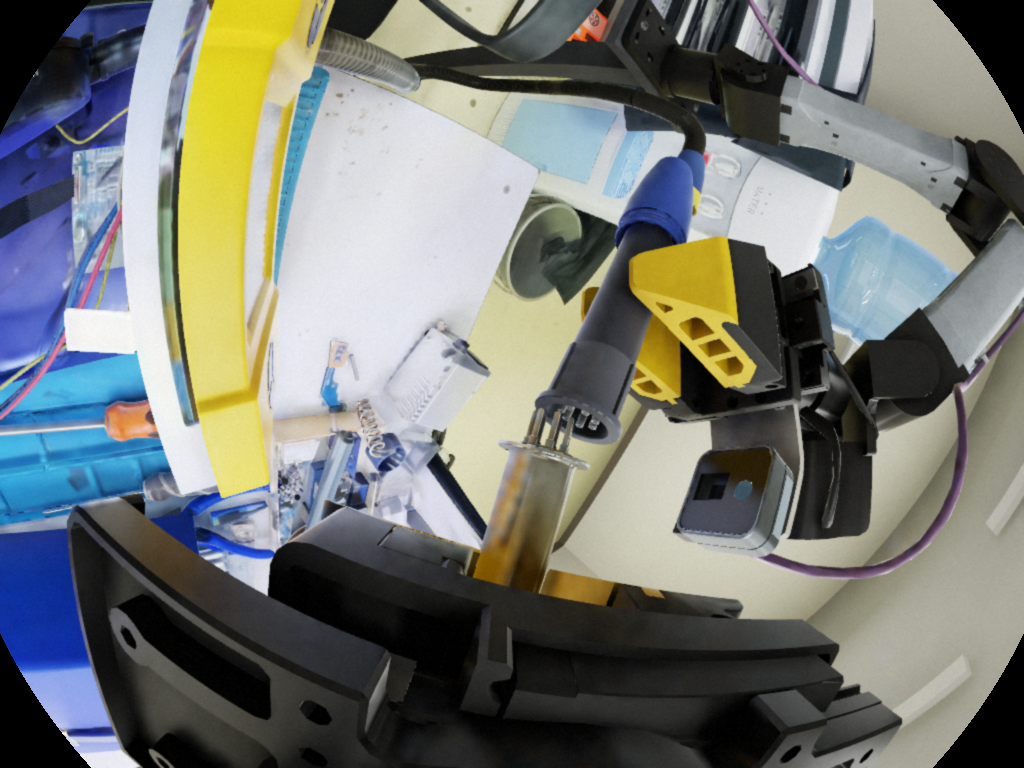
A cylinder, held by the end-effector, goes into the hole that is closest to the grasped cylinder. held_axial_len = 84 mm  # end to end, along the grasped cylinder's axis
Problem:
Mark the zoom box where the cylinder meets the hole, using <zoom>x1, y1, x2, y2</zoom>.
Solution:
<zoom>400, 370, 690, 660</zoom>
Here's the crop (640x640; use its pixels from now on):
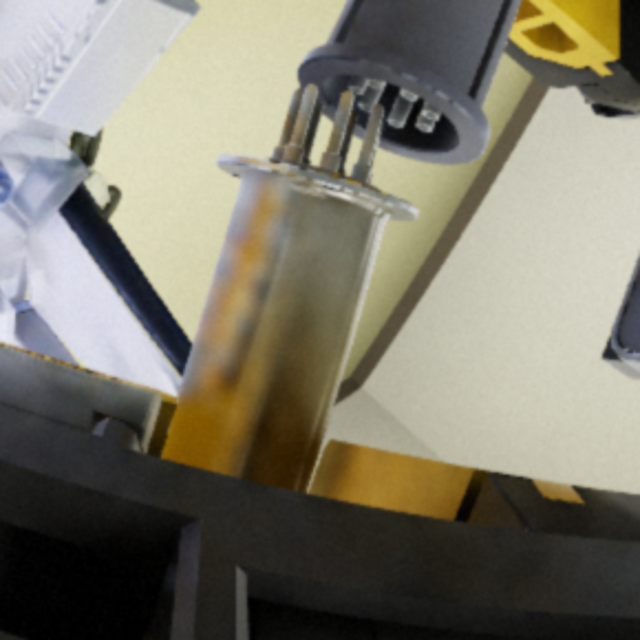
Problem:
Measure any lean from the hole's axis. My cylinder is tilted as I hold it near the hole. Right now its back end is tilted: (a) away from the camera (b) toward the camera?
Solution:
a
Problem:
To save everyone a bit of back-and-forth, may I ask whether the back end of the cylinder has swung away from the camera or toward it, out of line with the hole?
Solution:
Away
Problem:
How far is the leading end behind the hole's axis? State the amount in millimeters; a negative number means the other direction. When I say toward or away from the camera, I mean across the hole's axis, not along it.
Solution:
-4.0
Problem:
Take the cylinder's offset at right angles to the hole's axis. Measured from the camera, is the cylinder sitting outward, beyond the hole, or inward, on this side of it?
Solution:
Inward
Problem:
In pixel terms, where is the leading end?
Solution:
[342, 99]
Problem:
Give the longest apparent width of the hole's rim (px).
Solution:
144 px
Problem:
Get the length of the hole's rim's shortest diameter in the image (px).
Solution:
54 px
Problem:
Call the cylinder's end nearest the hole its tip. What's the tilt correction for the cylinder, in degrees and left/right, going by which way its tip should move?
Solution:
10° right
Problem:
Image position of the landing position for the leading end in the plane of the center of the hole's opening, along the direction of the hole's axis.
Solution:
[348, 85]
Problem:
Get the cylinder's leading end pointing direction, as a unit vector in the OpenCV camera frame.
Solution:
[0.28, -0.93, 0.25]
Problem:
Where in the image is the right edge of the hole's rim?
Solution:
[454, 145]
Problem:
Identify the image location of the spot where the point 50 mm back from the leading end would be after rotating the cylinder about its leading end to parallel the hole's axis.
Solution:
[179, 425]
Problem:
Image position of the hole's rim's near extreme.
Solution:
[403, 89]
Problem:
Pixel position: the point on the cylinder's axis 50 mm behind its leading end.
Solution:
[242, 442]
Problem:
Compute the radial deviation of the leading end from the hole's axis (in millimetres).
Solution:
8.2 mm
